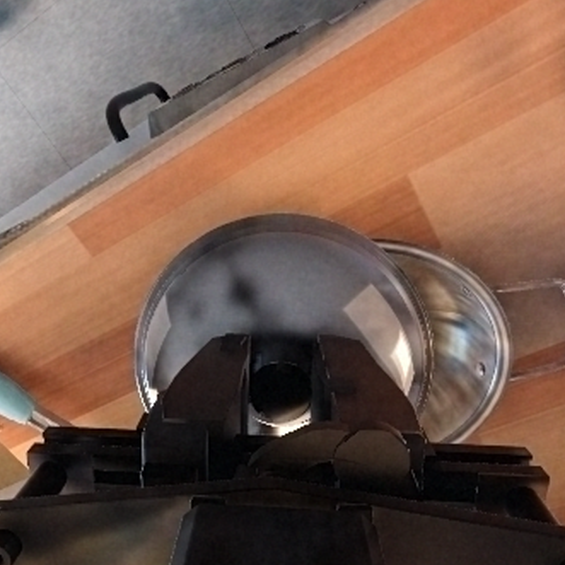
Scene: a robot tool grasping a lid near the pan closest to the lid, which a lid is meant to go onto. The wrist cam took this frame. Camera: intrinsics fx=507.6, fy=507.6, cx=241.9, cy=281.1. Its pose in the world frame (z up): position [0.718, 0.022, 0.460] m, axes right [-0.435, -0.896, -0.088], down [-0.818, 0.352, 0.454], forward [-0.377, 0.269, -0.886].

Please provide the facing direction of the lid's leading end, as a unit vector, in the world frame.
[-0.25, 0.13, -0.96]

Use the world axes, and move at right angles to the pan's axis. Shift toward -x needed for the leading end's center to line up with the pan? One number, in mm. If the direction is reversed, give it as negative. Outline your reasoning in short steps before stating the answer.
Move to the right ≈ 25.1 mm, along [-0.30, -0.95, 0.00]
Move away from the viewer ≈ 16.3 mm, along [-0.95, 0.30, 0.00]
x: 25.1 × -0.3 + 16.3 × -0.95 = -23.0 mm
Answer: 23.0

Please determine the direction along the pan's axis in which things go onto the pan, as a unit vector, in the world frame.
[0.00, 0.00, -1.00]

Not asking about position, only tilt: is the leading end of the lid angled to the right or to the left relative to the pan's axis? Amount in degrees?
3° left

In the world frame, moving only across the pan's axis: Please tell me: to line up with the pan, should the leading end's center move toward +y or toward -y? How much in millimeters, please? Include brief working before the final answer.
Move to the right ≈ 25.1 mm, along [-0.30, -0.95, 0.00]
Move away from the viewer ≈ 16.3 mm, along [-0.95, 0.30, 0.00]
y: 25.1 × -0.95 + 16.3 × 0.3 = -19.0 mm
Answer: 19.0 mm -y

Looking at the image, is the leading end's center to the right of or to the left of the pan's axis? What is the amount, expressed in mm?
25.1 mm left

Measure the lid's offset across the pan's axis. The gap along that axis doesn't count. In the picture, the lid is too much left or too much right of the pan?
Too much left

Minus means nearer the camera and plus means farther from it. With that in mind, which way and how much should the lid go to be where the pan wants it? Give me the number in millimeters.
+16.3 mm

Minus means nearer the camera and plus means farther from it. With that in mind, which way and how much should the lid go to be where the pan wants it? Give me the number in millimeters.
+16.3 mm

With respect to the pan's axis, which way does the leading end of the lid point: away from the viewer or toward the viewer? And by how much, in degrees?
16° away

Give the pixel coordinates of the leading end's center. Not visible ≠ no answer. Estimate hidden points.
[280, 362]

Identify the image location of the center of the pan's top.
[361, 372]

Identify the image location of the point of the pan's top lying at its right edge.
[514, 363]

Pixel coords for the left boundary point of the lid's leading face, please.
[137, 373]

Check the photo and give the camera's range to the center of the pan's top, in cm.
17.9 cm

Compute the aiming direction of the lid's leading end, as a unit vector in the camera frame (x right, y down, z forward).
[0.08, -0.19, 0.98]

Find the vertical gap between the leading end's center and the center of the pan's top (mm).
13.7

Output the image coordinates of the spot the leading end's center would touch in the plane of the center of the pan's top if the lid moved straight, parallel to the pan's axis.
[281, 337]
